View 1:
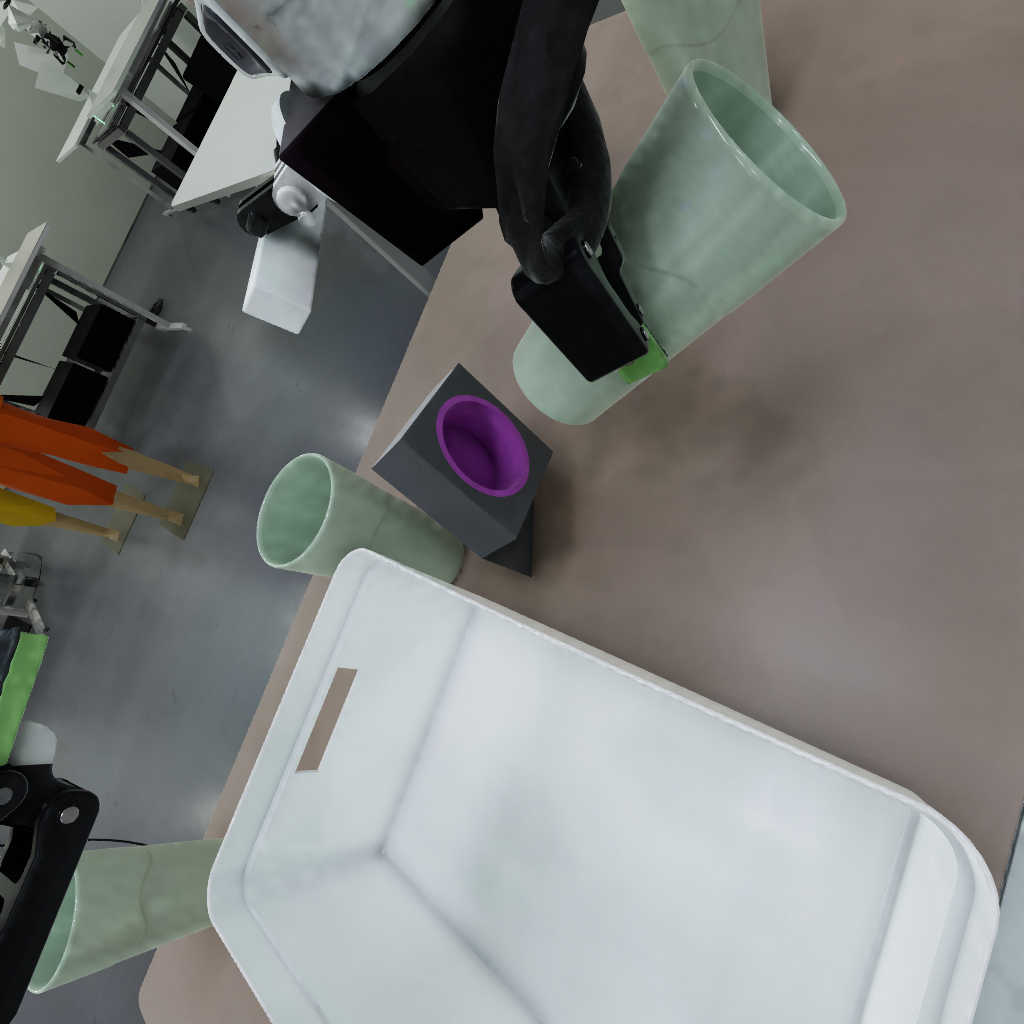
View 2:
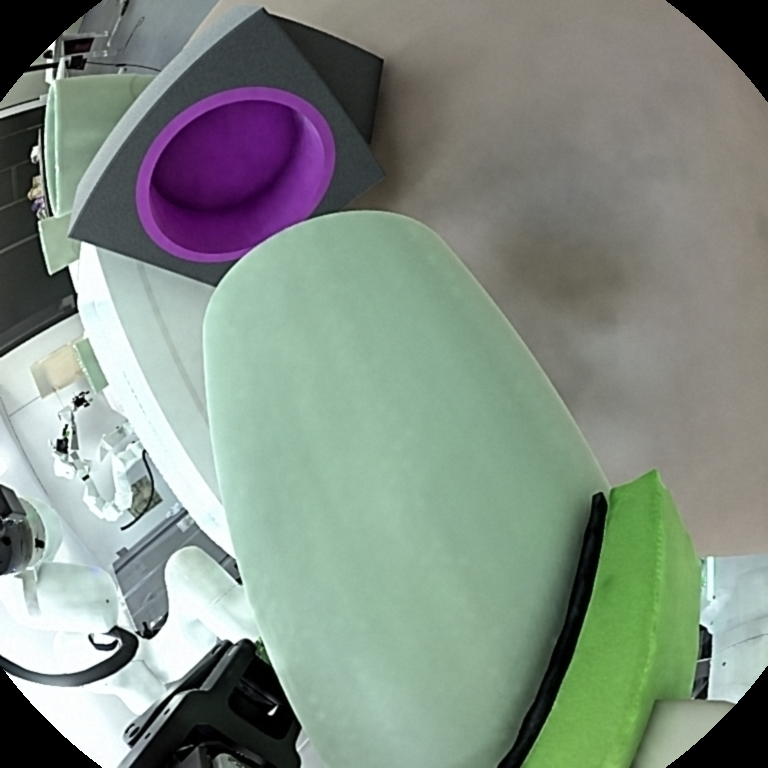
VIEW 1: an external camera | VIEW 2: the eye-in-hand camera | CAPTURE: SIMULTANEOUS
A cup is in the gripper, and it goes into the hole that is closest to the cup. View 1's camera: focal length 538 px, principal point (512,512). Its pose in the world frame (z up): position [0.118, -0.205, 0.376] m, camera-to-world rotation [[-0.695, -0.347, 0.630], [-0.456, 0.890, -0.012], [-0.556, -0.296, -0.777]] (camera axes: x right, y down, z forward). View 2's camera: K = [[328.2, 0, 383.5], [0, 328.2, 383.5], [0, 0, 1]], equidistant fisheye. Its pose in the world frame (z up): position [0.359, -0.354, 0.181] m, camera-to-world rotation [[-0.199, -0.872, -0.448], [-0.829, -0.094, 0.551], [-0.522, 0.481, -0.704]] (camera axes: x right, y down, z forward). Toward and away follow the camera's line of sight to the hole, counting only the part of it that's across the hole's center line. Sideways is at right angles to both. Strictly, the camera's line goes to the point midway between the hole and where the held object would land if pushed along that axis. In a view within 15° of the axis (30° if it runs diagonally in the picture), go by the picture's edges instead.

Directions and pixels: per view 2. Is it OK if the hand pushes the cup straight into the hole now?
No. Tilt the cup's back end 7° to the right and 6° further from the camera, pivoting on its leading end. Shift the cup 5.8 mm to the left and 2.9 mm further from the camera. Then guide it straight in.
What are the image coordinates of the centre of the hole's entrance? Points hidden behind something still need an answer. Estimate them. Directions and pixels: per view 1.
(485,444)
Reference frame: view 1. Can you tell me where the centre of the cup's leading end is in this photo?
(557,381)
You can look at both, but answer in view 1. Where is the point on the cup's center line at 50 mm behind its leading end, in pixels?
(605,327)
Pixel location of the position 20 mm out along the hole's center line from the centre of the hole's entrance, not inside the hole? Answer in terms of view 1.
(502,431)
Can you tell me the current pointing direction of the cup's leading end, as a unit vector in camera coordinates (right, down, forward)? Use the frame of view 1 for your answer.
[-0.48, 0.42, 0.77]
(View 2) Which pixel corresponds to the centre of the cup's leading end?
(332,313)
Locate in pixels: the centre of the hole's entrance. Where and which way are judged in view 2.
(240,185)
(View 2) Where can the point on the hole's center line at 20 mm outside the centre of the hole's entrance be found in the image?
(253,211)
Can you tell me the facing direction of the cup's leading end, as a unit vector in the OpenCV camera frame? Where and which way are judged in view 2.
[-0.38, -0.86, 0.34]
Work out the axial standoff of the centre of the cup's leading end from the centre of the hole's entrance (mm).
74.7 mm
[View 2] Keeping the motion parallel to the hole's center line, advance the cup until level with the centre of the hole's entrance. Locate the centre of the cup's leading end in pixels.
(250,172)
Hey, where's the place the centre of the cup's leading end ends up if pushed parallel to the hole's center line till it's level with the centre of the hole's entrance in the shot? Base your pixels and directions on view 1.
(487,438)
